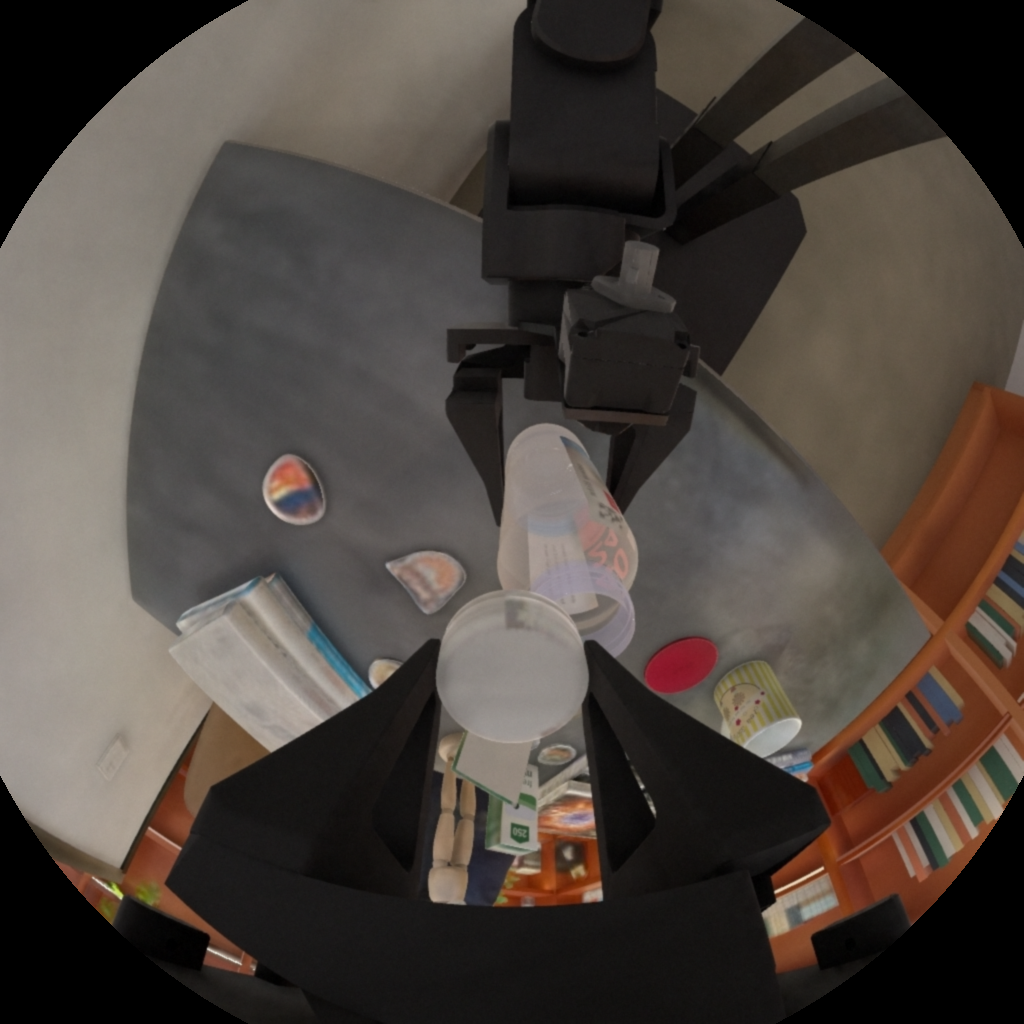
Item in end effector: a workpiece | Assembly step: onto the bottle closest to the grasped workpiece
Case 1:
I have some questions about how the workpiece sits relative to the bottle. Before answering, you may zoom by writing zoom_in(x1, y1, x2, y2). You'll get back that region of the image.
zoom_in(330, 400, 710, 780)
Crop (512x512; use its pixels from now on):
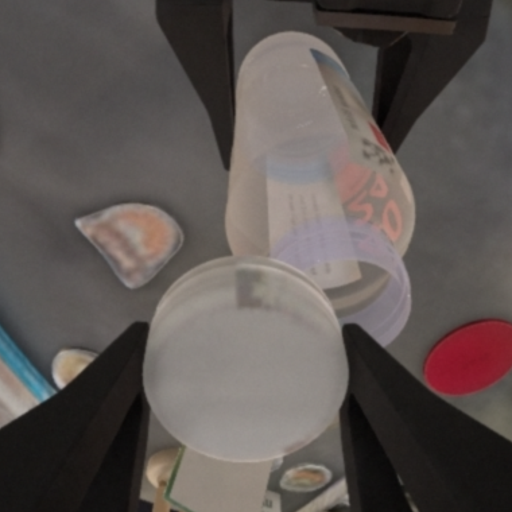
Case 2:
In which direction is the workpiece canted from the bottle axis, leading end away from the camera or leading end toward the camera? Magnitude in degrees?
17.5° away
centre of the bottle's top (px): (340, 315)
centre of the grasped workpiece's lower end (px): (245, 341)
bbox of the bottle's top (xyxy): [266, 256, 411, 365]
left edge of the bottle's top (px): (266, 322)
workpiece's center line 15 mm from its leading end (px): (245, 374)
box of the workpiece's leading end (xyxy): [151, 253, 337, 416]
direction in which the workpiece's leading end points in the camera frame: [-0.01, -0.11, 0.99]
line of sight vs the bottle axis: 42.6°
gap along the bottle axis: 8.0 mm
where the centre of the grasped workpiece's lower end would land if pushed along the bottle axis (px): (245, 317)
